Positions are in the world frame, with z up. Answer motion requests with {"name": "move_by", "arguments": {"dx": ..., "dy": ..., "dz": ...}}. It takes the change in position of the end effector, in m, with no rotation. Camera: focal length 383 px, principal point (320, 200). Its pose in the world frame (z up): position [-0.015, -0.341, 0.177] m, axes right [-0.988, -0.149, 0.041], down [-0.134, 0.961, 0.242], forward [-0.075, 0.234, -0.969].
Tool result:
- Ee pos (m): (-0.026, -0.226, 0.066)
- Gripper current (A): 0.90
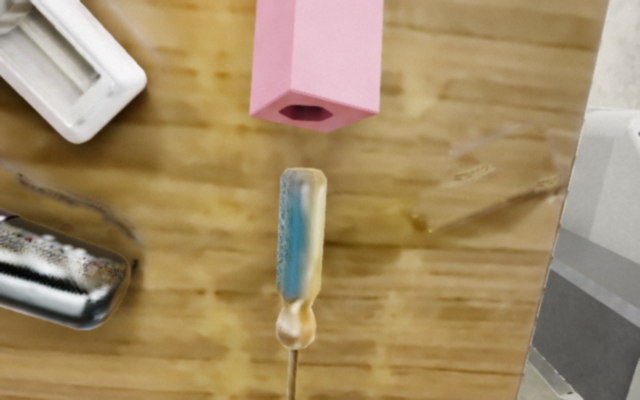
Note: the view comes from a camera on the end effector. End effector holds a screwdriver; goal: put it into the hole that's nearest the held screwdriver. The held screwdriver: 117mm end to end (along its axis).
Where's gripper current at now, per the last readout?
0.90 A
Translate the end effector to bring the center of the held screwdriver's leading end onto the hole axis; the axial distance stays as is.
{"name": "move_by", "arguments": {"dx": 0.000, "dy": -0.001, "dz": 0.004}}
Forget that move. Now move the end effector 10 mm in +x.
{"name": "move_by", "arguments": {"dx": 0.010, "dy": 0.000, "dz": 0.000}}
